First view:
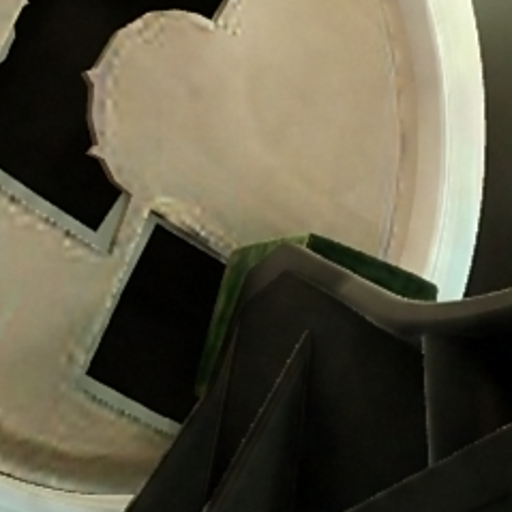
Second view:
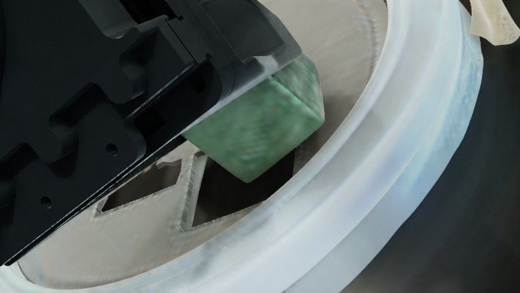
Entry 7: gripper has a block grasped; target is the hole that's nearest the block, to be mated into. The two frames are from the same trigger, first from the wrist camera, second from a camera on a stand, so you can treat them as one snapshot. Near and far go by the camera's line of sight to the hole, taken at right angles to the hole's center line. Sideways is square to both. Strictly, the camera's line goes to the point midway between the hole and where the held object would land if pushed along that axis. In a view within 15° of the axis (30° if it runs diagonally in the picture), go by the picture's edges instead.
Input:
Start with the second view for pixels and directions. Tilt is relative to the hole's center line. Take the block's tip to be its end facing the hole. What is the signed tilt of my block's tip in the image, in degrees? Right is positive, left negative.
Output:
13°

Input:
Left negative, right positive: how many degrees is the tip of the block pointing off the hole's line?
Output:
13°

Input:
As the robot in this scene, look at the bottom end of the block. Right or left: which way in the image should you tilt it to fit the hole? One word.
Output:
left

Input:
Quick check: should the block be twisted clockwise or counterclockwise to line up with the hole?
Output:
clockwise

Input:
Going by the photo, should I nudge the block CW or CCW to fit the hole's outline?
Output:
Nudge it 7° CW.

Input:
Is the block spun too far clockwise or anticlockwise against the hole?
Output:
anticlockwise

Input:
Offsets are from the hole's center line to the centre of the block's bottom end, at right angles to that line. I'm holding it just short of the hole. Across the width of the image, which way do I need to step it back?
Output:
To the left.
